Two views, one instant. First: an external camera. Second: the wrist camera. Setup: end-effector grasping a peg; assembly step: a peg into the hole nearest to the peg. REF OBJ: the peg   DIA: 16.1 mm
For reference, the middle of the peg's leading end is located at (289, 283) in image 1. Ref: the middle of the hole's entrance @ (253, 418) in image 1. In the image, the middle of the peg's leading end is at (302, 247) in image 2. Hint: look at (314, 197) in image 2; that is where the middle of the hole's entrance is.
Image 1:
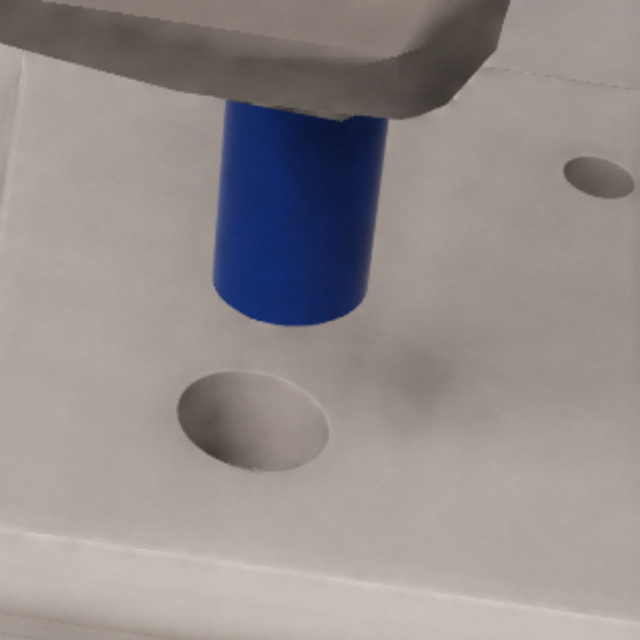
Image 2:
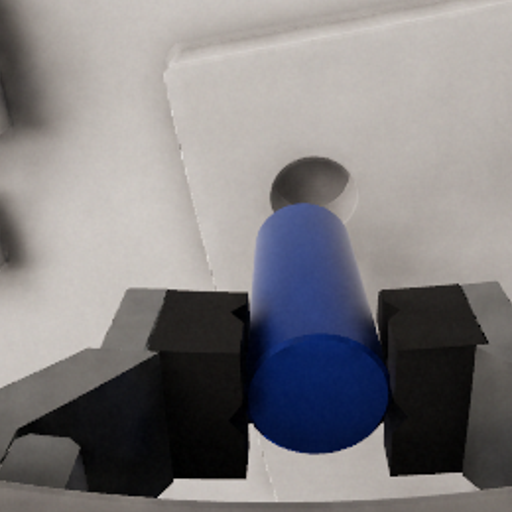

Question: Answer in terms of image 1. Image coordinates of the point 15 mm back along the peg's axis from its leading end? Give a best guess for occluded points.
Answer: (301, 159)
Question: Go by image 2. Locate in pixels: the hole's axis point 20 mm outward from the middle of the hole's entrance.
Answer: (319, 242)
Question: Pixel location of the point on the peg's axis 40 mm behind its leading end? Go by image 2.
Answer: (314, 360)
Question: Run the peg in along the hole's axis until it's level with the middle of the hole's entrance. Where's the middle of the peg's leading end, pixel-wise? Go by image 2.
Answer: (299, 199)
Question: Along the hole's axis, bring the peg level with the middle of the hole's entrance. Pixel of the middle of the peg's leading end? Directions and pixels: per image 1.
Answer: (251, 435)
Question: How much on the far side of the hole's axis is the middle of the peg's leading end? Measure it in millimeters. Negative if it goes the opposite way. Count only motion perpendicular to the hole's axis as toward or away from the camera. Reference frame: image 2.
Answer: 0.1
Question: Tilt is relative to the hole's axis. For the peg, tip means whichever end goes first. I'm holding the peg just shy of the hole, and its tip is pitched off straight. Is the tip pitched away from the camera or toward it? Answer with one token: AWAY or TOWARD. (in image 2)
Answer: AWAY
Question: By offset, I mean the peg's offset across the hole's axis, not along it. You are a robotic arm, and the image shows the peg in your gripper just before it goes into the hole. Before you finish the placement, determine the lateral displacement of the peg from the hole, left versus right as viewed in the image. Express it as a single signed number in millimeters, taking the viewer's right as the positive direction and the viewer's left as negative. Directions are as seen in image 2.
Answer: -2.9 mm
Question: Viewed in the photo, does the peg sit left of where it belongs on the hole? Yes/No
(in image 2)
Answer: Yes
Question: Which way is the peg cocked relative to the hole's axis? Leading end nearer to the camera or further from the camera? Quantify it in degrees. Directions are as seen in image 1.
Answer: Nearer, 0.2°
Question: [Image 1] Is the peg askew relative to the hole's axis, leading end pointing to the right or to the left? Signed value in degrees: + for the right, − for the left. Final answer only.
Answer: 6.7
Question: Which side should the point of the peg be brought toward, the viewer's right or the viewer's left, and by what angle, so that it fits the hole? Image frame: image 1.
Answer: The viewer's left, 6.7°
